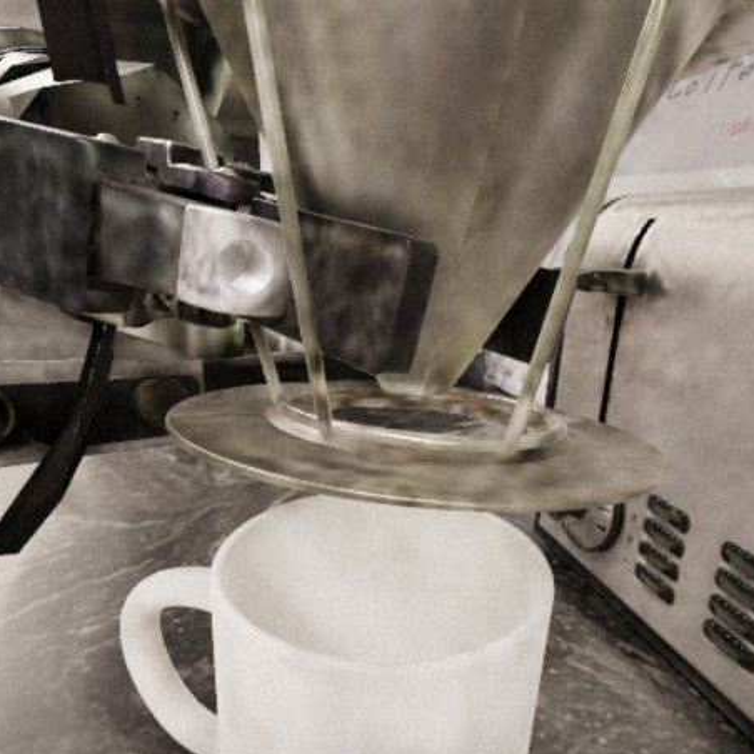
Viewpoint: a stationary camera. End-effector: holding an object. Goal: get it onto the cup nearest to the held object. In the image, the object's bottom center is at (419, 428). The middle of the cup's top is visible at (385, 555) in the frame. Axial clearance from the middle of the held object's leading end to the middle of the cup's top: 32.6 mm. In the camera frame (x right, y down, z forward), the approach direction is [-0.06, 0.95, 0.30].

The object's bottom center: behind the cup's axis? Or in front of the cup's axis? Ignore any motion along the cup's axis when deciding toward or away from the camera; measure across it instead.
in front

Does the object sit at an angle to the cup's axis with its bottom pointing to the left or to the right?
left

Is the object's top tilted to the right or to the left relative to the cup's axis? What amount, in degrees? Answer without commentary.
right, 2°

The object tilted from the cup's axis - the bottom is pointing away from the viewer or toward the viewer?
toward

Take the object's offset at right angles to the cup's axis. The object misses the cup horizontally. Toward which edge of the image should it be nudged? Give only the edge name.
left

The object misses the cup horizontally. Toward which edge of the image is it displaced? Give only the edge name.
right
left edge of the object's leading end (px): (183, 406)
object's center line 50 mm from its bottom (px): (444, 182)
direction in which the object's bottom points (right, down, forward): [-0.10, 0.97, 0.21]
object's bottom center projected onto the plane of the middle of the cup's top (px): (410, 563)
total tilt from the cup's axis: 6°
